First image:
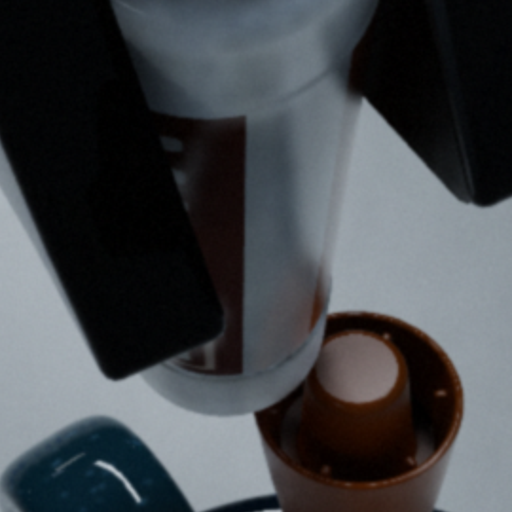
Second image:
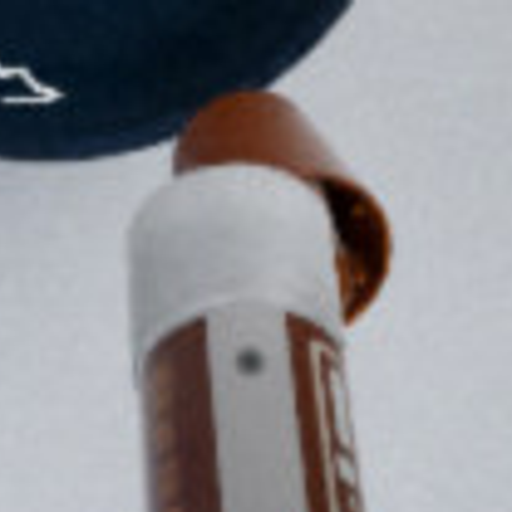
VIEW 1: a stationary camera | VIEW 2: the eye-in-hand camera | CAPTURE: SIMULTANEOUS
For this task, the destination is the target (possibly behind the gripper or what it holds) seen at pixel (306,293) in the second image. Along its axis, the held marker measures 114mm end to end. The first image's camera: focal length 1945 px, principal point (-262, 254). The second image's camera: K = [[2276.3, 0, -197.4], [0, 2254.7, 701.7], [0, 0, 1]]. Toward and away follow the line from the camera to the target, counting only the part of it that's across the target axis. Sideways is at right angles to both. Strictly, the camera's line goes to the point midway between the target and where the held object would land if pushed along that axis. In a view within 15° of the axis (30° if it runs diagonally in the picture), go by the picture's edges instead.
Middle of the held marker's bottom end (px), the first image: (221, 321)
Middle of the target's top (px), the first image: (356, 368)
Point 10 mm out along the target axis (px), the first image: (357, 312)
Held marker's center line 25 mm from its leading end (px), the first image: (219, 248)
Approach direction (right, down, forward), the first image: [0.25, 0.53, 0.81]
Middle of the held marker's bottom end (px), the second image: (226, 238)
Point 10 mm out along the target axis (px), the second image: (332, 347)
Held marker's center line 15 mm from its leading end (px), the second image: (238, 362)
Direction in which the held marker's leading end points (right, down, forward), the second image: [0.04, -0.82, 0.57]
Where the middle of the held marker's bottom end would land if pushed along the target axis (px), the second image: (217, 219)
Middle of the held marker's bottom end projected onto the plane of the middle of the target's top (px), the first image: (224, 341)

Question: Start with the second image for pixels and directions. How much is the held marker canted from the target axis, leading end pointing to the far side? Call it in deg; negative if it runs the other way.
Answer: -12.2

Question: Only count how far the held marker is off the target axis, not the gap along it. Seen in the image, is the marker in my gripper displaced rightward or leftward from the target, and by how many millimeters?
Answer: Leftward, 4 mm

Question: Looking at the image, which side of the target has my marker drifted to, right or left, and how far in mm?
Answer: Left, 4 mm

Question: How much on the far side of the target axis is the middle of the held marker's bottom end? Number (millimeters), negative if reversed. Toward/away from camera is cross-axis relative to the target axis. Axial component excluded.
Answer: -11

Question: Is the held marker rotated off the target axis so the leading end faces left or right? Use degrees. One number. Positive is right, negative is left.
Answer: 12.0

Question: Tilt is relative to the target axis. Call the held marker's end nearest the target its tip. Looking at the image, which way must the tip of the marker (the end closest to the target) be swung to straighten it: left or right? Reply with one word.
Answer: left

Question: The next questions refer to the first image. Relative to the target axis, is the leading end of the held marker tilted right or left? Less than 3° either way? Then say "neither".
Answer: neither

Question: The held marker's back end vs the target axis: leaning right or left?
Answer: Right

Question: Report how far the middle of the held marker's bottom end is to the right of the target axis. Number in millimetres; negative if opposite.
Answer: -12

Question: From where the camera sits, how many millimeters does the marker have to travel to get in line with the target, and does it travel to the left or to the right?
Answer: 12 mm, to the right
